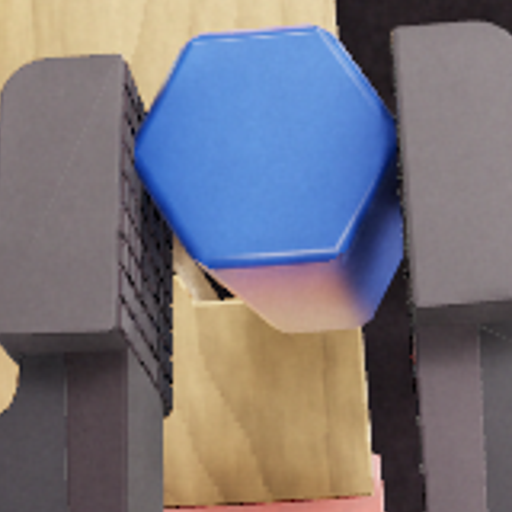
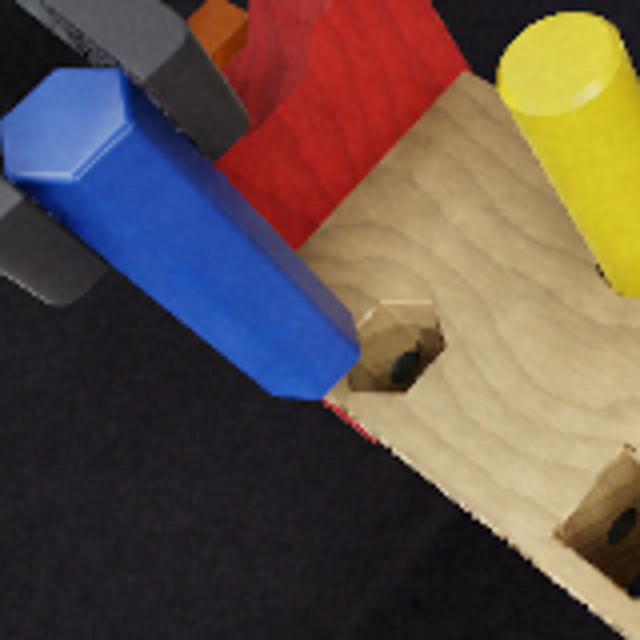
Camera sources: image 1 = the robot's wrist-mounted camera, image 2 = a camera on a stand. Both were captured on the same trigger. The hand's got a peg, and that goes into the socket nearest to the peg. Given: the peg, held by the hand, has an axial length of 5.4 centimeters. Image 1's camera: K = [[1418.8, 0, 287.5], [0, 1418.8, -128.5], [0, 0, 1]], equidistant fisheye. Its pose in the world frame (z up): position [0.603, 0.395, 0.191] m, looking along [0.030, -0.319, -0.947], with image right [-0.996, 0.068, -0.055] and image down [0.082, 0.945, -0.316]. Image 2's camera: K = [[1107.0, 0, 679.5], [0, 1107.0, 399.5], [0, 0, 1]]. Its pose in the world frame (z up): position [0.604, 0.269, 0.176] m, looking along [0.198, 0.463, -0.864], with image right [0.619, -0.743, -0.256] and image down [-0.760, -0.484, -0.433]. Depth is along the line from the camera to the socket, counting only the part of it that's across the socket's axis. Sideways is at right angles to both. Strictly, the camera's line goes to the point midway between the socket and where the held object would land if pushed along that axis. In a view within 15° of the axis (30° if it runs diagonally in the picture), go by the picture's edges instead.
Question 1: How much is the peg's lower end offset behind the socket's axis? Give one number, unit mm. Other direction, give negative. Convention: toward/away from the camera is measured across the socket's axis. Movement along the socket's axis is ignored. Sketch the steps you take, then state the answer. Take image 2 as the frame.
Leading end at (312, 354), socket at (391, 347)
Gap along the axis ≈ 7.0 mm
Pushed straight in, it lands at (337, 375)
Its miss has a component of 17.9 px away from the viewer
Scale that way ≈ 5.02 px/mm
Offset = 17.9 / 5.02 = 3.6 mm
So: +3.6
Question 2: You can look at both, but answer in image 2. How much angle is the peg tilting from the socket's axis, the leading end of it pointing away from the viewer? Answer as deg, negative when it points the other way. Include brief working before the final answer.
If it were straight, the peg would be seen about 44° from end-on
It's seen about 39° from end-on
Its back end leans 44 - 39 = 5° toward the viewer, so its leading end points away from the viewer
So: +5
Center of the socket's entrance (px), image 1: (236, 224)
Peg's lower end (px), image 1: (317, 255)
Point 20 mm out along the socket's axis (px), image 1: (215, 208)
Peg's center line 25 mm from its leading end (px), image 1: (298, 216)
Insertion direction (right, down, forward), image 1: [0.05, 0.32, 0.95]
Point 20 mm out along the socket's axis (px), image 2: (320, 277)
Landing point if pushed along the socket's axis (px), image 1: (320, 259)
